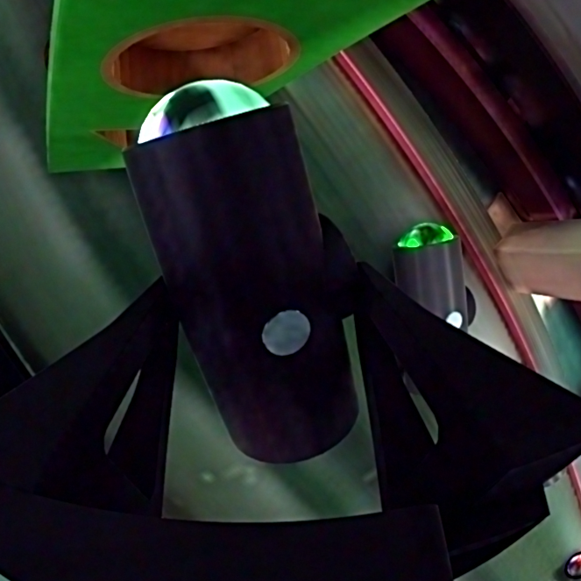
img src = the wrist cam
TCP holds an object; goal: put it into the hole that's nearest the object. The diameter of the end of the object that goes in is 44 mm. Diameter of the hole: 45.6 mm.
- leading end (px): (193, 84)
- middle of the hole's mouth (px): (201, 65)
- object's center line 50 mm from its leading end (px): (246, 266)
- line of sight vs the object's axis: 83.9°
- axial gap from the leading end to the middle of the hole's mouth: 5 mm
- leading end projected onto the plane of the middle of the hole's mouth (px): (191, 67)
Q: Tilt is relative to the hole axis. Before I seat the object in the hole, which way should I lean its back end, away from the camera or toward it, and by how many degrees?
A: Toward the camera, by 14.3 degrees.
